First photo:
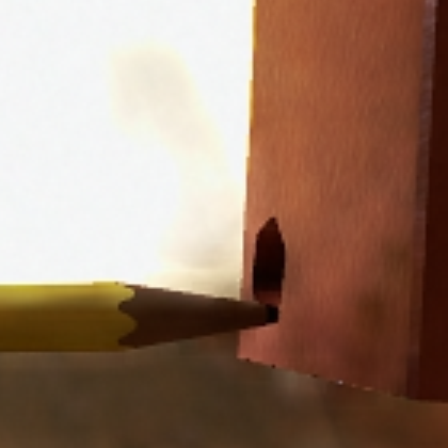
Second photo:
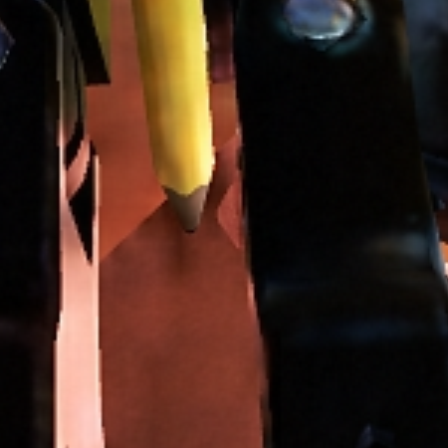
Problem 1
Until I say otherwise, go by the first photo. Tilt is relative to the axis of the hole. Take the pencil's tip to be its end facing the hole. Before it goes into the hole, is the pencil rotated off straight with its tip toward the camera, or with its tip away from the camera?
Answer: It's rotated with its tip toward the camera.
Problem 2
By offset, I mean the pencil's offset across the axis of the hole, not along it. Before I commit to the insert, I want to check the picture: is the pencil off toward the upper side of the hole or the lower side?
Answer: It's off toward the lower side in the picture.
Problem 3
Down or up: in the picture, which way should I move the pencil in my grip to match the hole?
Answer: up
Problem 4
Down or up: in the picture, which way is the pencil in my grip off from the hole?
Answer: down
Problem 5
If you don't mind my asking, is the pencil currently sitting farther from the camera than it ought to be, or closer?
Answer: closer
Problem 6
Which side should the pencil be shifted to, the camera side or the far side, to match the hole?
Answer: The far side, 8.6 mm.
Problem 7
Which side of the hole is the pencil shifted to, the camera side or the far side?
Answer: The camera side, 8.6 mm.
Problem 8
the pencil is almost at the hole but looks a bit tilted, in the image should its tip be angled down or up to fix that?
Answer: its tip should be angled down.
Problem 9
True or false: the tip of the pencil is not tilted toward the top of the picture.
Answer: False
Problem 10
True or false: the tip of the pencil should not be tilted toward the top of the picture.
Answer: True
